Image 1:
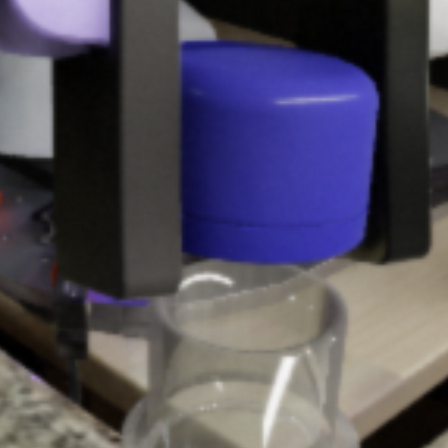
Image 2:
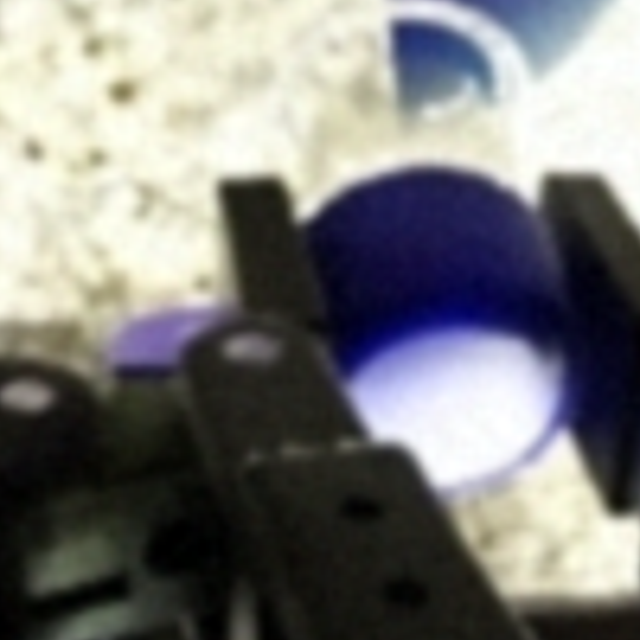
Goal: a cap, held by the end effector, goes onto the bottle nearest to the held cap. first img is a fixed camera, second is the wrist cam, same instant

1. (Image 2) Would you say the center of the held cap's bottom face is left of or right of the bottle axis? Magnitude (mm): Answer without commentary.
0.2 mm left
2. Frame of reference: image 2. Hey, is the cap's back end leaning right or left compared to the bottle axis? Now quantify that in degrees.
5.4° right
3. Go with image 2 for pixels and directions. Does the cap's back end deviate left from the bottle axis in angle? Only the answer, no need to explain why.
No
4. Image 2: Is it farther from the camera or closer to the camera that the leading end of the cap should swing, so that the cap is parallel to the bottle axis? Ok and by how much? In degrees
4.3° closer
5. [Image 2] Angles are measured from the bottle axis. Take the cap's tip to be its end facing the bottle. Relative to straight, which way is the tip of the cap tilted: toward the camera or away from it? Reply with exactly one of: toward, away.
away
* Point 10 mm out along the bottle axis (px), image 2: (418, 288)
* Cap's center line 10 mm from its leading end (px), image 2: (430, 341)
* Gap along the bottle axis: 10.7 mm
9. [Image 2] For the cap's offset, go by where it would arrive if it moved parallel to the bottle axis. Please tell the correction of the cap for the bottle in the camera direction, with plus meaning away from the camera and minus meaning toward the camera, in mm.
+2.2 mm
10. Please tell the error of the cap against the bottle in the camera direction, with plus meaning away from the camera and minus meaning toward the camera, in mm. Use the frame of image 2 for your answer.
-2.2 mm
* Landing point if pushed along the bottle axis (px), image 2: (408, 209)
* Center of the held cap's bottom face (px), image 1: (242, 220)
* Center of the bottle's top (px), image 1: (249, 304)
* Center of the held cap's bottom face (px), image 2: (415, 278)
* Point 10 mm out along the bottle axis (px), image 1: (254, 231)
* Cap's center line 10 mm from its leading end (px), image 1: (250, 140)
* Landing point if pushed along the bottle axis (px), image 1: (237, 296)
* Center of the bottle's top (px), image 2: (411, 224)
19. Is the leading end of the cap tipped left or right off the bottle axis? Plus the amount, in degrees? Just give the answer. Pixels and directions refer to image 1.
1.3° left
